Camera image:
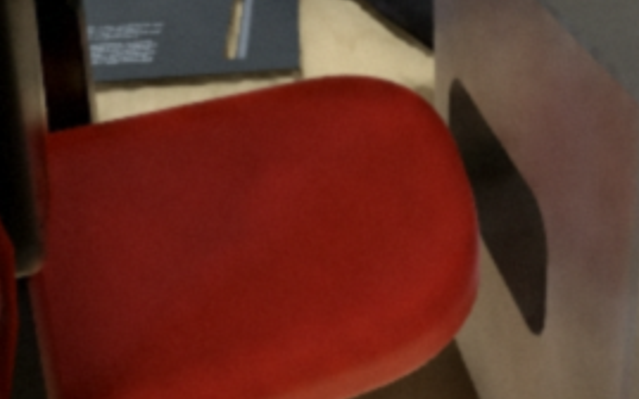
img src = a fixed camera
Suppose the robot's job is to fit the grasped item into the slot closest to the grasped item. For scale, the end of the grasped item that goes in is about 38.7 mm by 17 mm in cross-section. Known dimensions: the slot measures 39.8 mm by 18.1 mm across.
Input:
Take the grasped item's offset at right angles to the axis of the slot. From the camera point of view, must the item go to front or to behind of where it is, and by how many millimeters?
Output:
To behind, 3.8 mm
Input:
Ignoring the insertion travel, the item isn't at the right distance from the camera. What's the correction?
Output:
Move it farther from the camera.
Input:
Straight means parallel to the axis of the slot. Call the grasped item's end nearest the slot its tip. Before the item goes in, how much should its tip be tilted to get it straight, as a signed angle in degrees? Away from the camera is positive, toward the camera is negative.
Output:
+7.0°
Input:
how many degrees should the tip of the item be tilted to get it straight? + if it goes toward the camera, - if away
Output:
-7.0°
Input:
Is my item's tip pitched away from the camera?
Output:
No.
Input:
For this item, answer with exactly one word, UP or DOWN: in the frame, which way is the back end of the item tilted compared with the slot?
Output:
DOWN
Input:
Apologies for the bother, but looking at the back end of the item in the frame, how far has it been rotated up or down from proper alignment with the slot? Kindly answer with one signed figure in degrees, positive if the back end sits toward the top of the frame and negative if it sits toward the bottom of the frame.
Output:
-6.5°
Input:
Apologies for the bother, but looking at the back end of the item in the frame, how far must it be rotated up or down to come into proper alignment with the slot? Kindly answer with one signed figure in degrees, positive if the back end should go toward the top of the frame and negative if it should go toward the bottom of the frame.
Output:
+6.5°
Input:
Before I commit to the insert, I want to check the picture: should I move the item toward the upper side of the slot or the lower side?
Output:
Move it toward the lower side in the picture.
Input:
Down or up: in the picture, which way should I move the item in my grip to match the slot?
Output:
down
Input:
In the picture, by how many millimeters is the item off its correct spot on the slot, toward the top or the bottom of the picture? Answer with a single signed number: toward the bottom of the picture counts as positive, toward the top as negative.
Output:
-1.1 mm
